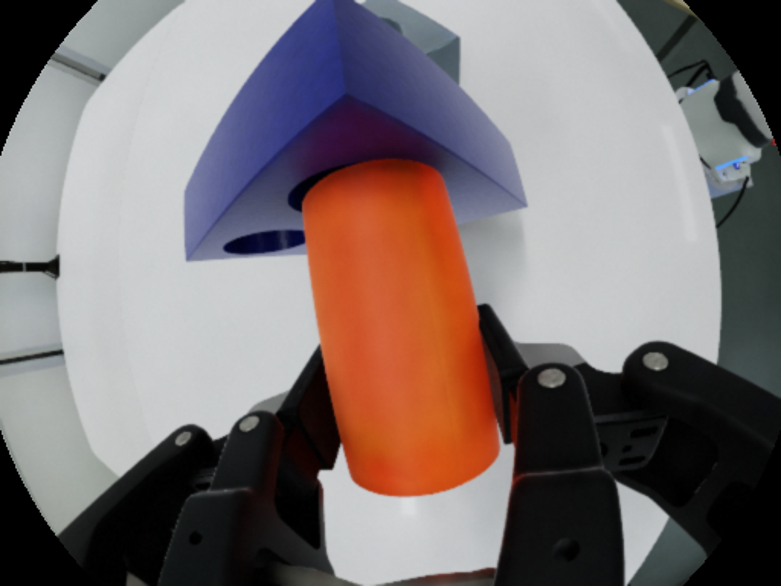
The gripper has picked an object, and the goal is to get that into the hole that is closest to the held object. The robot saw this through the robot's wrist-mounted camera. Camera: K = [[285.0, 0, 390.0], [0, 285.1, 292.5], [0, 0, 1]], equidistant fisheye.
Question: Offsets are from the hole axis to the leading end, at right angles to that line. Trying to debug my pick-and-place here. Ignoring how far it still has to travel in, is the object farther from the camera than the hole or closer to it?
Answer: Closer

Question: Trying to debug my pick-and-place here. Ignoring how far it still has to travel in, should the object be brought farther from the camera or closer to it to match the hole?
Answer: Farther

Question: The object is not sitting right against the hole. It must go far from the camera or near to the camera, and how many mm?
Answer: Far from the camera, by 2 mm.

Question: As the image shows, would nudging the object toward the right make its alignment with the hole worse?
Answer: Yes

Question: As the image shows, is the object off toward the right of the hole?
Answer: Yes

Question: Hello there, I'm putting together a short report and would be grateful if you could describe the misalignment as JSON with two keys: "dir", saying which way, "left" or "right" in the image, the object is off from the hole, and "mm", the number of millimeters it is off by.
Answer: {"dir": "right", "mm": 4}

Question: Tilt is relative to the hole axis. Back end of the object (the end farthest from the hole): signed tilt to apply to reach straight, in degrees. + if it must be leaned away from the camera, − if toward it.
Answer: 9°
